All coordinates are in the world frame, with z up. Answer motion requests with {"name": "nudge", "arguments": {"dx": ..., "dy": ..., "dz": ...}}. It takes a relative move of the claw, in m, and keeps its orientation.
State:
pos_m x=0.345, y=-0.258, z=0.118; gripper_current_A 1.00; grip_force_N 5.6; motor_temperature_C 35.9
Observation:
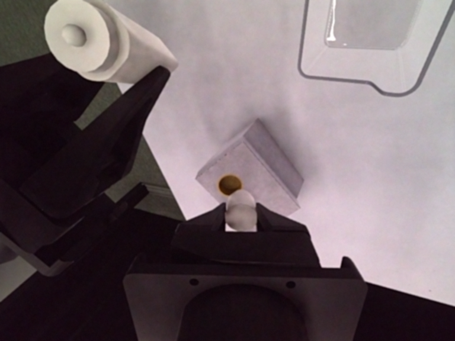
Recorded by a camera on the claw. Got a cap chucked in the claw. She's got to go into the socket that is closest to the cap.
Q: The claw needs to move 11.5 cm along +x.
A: {"name": "nudge", "arguments": {"dx": 0.115, "dy": 0.000, "dz": 0.000}}
